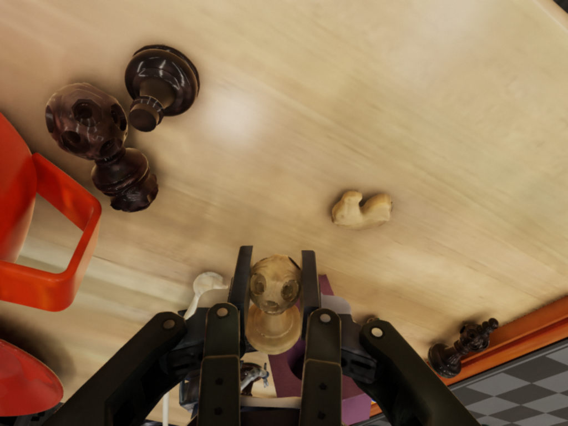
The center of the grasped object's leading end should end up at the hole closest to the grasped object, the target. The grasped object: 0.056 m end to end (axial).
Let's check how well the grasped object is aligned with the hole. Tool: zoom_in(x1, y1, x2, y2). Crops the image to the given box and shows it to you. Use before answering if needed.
zoom_in(190, 230, 380, 420)
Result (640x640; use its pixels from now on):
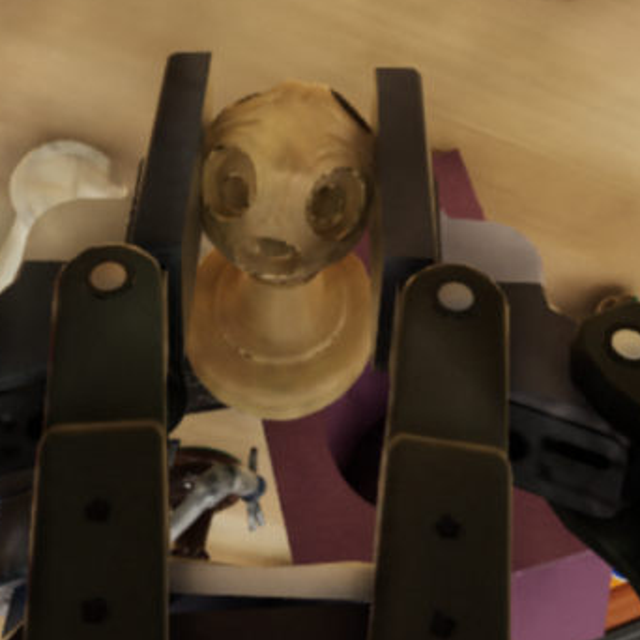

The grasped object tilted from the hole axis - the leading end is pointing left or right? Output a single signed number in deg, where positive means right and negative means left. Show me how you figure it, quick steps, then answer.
Leading end at (280, 331)
50 mm back along its center line: (292, 153)
If it were straight, that would be at (232, 149)
The difference has a component of 58.4 px right
At about 7.46 px/mm, that's 58.4 / 7.46 = 7.8 mm
Its tail end leans asin(7.8 / 50) = 9° that way, so its leading end points left
Answer: -9

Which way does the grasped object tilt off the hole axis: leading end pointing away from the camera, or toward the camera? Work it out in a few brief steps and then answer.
If it were straight, the grasped object would be seen about 29° from end-on
It's seen about 27° from end-on
Its tail end leans 29 - 27 = 2° toward the camera, so its leading end points away from the camera
Answer: Away
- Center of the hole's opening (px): (421, 419)
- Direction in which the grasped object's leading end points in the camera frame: [-0.05, 0.69, 0.72]
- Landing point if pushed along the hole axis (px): (306, 428)
